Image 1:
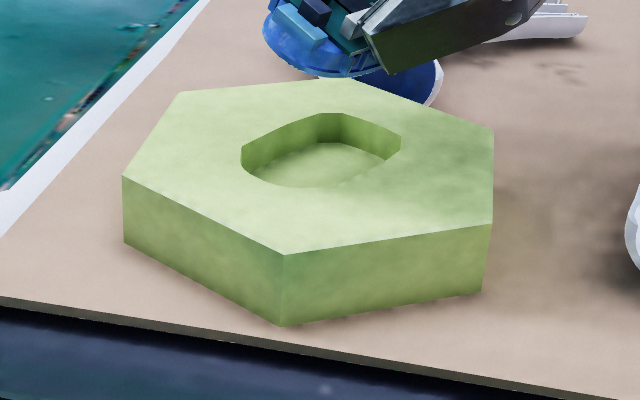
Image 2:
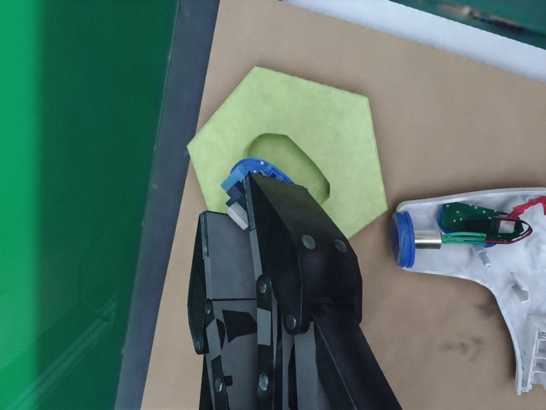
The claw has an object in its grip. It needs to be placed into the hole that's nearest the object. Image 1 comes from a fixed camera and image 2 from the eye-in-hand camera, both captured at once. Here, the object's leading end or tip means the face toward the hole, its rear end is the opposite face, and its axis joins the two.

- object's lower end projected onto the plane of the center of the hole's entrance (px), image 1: (325, 145)

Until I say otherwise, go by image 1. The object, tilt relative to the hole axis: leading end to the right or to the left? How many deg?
left, 16.9 degrees

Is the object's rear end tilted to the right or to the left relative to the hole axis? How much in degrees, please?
right, 16.9 degrees
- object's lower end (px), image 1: (332, 41)
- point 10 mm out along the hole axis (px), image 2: (279, 182)
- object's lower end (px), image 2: (275, 199)
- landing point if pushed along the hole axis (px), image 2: (288, 180)

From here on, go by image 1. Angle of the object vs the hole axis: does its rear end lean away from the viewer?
no

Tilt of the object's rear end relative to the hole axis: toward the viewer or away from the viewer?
toward
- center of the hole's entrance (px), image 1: (320, 149)
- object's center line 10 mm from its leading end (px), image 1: (345, 11)
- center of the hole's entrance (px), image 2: (283, 176)
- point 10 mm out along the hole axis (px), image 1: (322, 117)

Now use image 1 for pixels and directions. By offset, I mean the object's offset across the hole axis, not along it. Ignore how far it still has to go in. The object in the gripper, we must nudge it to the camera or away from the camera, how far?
To the camera, 2.9 mm.
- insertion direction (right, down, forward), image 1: [-0.06, 0.87, 0.49]
